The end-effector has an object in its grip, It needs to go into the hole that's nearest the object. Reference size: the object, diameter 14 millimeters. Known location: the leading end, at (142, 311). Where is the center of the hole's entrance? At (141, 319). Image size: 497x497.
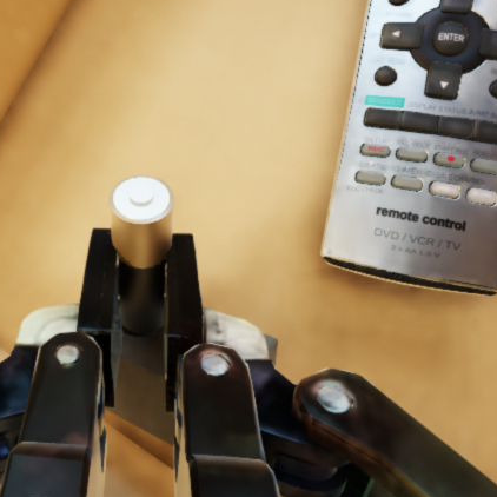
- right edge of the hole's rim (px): (169, 319)
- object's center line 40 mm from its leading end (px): (141, 220)
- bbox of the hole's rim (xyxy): [114, 303, 168, 337]
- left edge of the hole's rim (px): (114, 319)
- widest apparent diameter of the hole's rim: 54 px
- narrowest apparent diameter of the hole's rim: 34 px
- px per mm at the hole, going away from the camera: 2.2
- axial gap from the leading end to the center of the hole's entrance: 2.9 mm
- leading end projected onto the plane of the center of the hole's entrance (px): (142, 320)
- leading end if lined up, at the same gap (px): (141, 311)
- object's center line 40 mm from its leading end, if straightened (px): (139, 180)
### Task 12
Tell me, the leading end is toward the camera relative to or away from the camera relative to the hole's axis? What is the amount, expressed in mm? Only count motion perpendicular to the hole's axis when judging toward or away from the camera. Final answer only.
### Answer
toward, 0.3 mm
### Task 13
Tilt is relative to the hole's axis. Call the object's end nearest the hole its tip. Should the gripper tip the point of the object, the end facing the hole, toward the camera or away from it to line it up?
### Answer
Toward the camera
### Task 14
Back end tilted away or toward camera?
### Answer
toward
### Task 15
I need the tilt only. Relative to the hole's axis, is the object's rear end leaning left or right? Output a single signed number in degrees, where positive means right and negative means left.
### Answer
0
